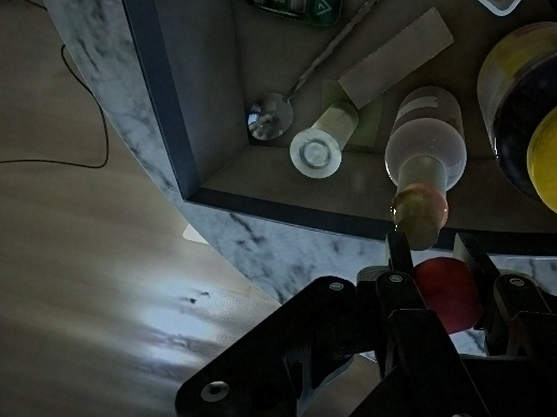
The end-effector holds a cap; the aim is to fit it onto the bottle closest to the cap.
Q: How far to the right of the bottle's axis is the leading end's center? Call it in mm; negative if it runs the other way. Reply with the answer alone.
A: 9.8
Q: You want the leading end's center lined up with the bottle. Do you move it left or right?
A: left
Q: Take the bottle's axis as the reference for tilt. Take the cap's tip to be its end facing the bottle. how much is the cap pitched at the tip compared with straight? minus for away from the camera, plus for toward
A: +8°
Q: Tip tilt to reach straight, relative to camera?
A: 8° away from the camera.
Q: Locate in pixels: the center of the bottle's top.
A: (416, 233)
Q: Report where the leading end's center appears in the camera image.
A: (439, 280)
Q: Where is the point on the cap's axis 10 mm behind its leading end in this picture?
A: (444, 302)
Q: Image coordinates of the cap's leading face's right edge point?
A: (473, 279)
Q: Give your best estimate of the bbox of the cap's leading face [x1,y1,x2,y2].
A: [406, 257, 473, 302]
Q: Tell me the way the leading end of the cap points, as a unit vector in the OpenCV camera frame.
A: [0.03, -0.60, 0.80]
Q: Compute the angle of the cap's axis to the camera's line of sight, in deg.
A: 48°
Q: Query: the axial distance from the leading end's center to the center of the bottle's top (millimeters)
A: 29.6 mm
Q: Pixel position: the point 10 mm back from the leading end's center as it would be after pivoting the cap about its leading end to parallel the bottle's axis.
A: (439, 299)
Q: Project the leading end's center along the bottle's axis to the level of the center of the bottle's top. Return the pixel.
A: (440, 236)
